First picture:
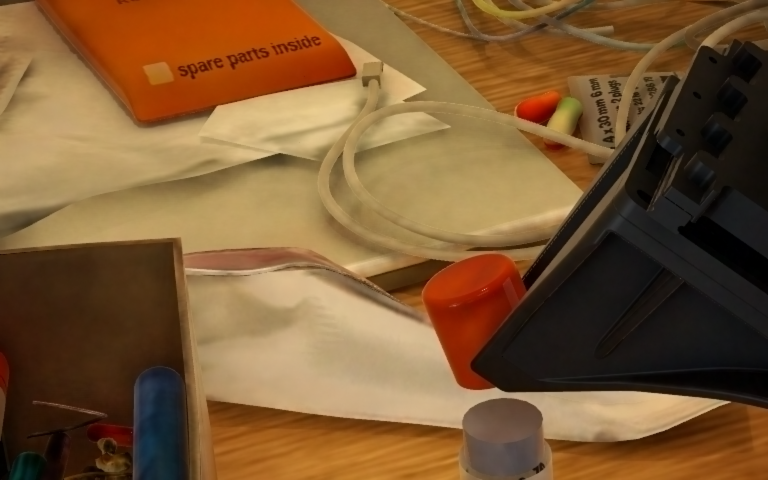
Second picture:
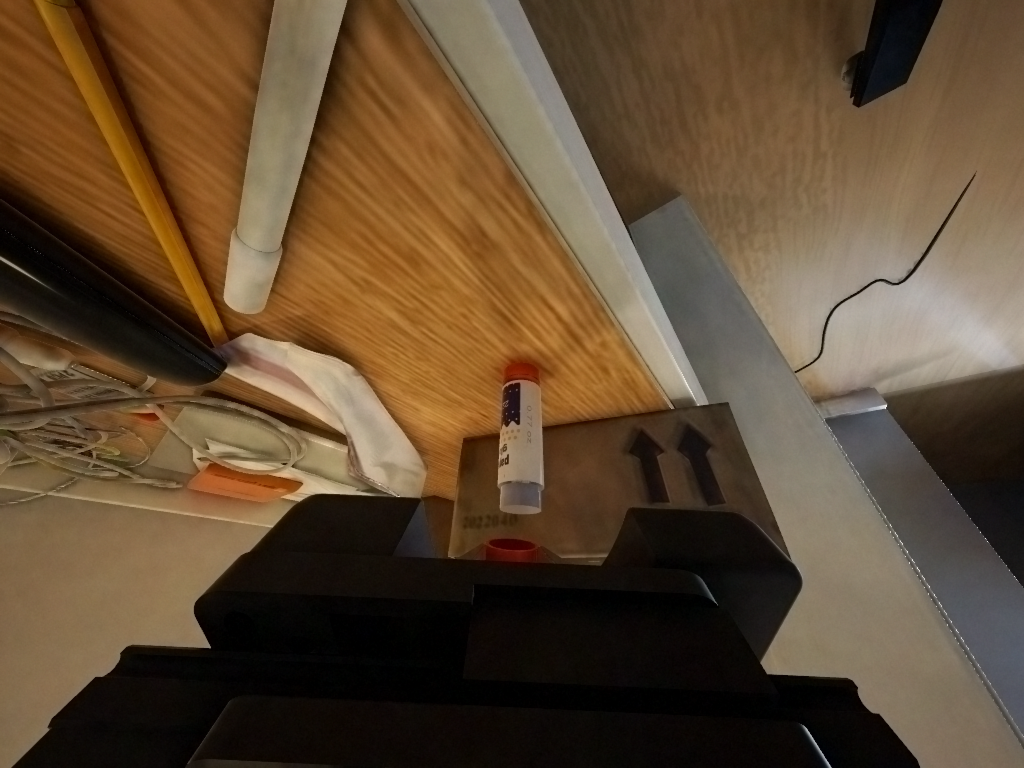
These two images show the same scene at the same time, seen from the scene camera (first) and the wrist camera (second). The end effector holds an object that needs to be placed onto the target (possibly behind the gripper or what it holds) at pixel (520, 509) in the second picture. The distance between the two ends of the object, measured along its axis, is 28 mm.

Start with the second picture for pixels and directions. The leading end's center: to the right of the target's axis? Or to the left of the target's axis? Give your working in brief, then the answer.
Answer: Leading end at (512, 544), target at (520, 509)
Gap along the axis ≈ 16.0 mm
Pushed straight on, it lands at (513, 509)
Its miss has a component of 6.9 px to the left
Scale that way ≈ 1.91 px/mm
Offset = 6.9 / 1.91 = 3.6 mm
So: left
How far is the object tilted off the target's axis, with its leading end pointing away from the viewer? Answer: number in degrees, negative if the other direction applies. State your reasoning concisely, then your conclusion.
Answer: If it were straight, the object would be seen about 84° from end-on
It's seen about 102° from end-on
Its tail end leans 102 - 84 = 18° away from the viewer, so its leading end points toward the viewer
So: -18
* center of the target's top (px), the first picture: (502, 420)
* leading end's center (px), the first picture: (502, 363)
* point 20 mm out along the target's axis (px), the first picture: (498, 357)
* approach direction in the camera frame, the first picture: [0.07, 0.87, 0.49]
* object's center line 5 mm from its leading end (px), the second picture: (511, 555)
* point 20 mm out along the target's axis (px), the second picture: (519, 553)
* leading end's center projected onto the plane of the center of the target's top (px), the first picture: (505, 412)
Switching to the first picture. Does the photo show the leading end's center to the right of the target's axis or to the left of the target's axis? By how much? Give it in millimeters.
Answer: right, 1.0 mm
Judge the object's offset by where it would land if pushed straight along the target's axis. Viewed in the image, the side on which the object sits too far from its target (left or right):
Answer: Right
